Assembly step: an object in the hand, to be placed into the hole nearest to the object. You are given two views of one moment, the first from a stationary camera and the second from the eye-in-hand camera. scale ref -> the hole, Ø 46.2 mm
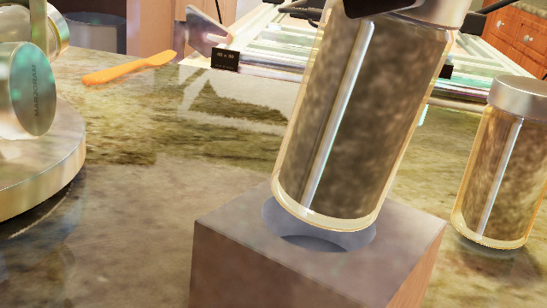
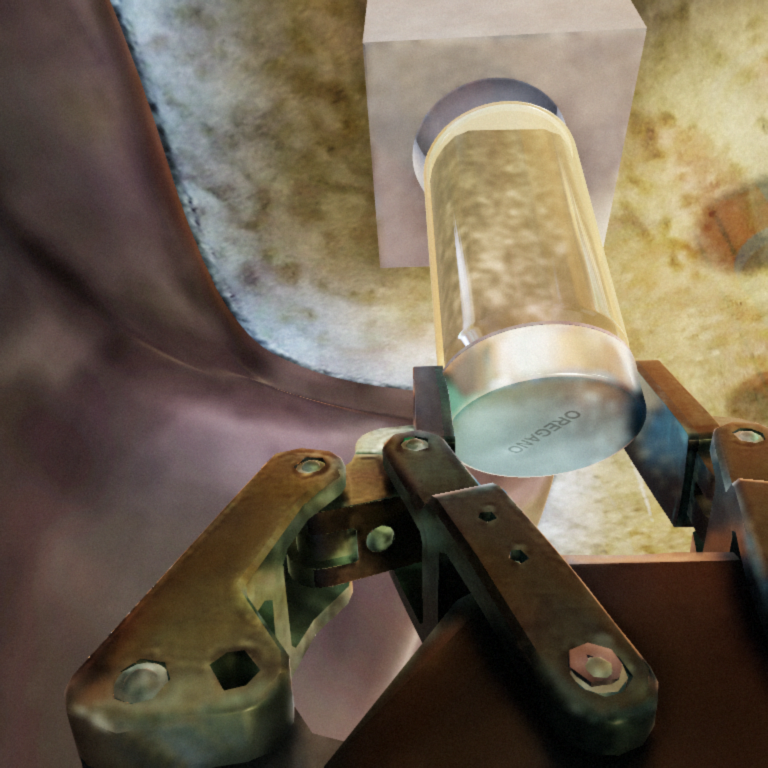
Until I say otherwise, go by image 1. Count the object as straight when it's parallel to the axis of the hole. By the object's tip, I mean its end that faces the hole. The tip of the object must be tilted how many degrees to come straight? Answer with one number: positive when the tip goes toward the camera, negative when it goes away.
+2°
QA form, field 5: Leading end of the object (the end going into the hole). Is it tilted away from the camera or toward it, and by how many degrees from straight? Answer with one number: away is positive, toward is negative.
2°
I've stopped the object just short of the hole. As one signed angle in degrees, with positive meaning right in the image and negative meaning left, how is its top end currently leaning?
9°
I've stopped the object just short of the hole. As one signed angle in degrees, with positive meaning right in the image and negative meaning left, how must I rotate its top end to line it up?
-9°
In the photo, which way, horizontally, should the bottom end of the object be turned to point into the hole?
Right
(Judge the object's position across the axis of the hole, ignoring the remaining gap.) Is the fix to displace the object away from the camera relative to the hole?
No
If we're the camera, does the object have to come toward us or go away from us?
toward us
